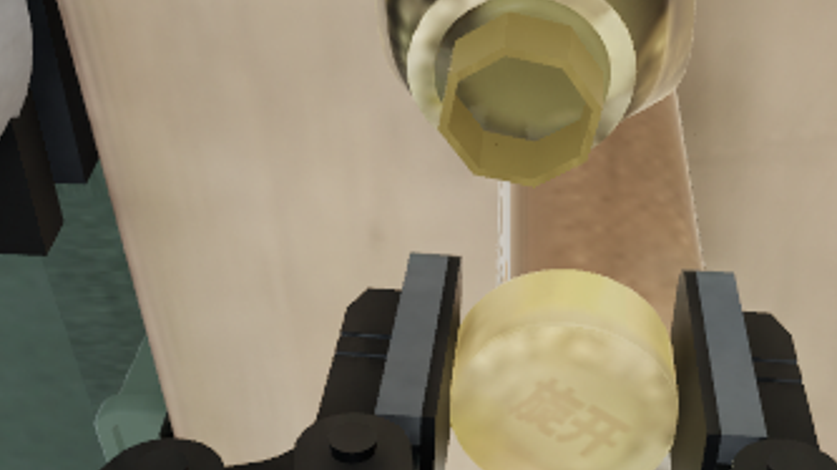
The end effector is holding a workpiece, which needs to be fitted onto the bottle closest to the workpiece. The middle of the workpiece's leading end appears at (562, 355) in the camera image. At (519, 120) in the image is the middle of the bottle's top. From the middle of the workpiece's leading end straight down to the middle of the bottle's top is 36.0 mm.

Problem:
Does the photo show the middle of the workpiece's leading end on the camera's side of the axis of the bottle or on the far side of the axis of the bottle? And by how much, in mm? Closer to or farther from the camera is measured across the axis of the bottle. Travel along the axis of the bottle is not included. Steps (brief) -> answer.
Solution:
Leading end at (562, 355), bottle at (519, 120)
Gap along the axis ≈ 36.0 mm
Pushed straight on, it lands at (569, 198)
Its miss has a component of 74.5 px away from the camera
Scale that way ≈ 5.41 px/mm
Offset = 74.5 / 5.41 = 13.8 mm
=> 13.8 mm to the far side

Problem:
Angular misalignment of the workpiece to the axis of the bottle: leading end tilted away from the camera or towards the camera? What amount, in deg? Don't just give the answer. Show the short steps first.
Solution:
If it were straight, the workpiece would be seen about 43° from end-on
It's seen about 36° from end-on
Its back end leans 43 - 36 = 7° towards the camera, so its leading end points away from the camera
=> 7 degrees away

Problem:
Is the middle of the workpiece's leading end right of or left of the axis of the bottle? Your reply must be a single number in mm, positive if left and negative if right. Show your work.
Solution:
Leading end at (562, 355), bottle at (519, 120)
Gap along the axis ≈ 36.0 mm
Pushed straight on, it lands at (569, 198)
Its miss has a component of 56.0 px right
Scale that way ≈ 6.56 px/mm
Offset = 56.0 / 6.56 = 8.5 mm
=> -8.5

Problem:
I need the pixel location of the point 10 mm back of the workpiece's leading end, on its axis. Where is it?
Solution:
(560, 401)

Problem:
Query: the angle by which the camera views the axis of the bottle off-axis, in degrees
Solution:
33

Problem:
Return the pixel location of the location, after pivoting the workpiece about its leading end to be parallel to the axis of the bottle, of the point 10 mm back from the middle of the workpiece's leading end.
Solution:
(559, 407)

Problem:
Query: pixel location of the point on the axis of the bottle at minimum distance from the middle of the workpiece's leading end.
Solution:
(503, 273)
